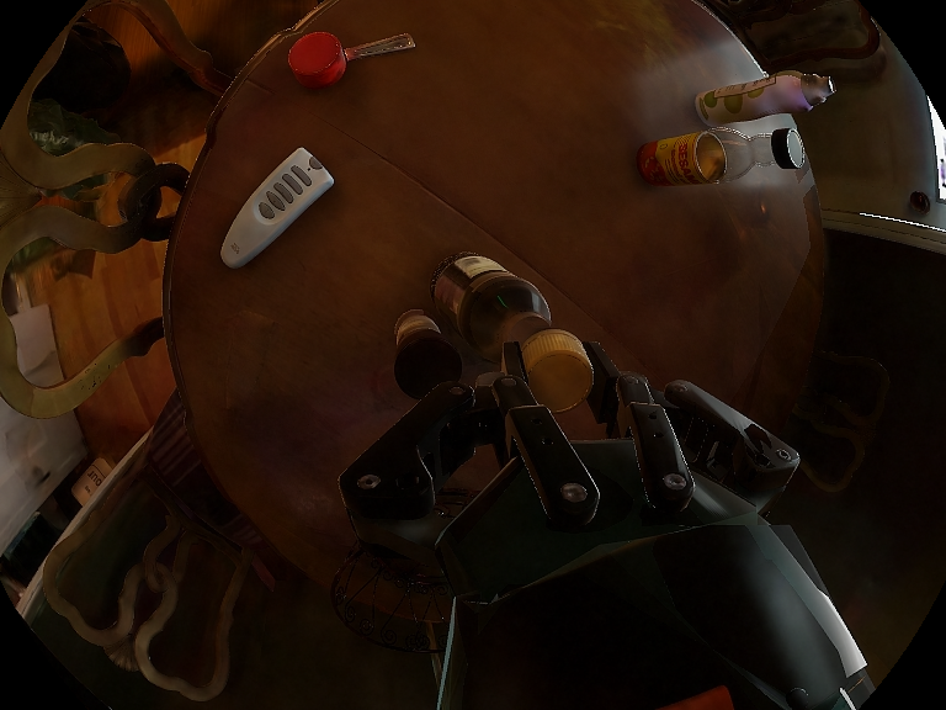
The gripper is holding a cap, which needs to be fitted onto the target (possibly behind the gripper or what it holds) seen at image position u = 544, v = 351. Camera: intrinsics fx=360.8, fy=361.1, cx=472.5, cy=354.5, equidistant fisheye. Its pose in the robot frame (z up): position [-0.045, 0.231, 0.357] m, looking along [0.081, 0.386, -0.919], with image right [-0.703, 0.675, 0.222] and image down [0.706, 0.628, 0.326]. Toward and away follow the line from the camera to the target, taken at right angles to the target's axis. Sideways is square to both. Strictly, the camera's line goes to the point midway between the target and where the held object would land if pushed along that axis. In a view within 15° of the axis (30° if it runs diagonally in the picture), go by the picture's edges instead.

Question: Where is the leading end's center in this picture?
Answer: (551, 362)
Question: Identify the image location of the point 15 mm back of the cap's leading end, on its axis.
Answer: (556, 378)
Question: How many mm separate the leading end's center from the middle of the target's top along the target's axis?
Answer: 5.7 mm
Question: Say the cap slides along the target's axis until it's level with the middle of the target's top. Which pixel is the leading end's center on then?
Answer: (546, 358)
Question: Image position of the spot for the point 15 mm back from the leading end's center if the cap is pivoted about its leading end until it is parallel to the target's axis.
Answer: (565, 374)
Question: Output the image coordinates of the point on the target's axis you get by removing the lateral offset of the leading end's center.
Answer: (549, 355)
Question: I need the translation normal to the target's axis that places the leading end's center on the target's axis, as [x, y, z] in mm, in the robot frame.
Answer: [-1.6, -3.2, 0.0]
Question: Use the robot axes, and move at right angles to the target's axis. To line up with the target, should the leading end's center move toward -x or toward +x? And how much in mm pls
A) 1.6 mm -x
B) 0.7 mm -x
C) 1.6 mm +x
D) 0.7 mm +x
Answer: A
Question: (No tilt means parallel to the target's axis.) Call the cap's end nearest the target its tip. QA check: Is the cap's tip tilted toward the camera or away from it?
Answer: The tip is tilted 6.9° away from the camera.
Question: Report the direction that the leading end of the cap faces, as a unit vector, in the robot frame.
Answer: [-0.28, 0.08, -0.96]
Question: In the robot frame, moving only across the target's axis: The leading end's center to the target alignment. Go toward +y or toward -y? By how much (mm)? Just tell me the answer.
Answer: 3.2 mm -y
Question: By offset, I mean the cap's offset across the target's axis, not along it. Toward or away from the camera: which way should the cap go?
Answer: Toward the camera
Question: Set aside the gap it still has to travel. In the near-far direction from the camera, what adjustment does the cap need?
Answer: Move it nearer the camera.
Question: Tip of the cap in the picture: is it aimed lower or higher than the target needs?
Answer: higher
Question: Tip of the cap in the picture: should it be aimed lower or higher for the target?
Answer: lower
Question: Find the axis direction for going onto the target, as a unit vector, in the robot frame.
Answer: [0.00, 0.00, -1.00]
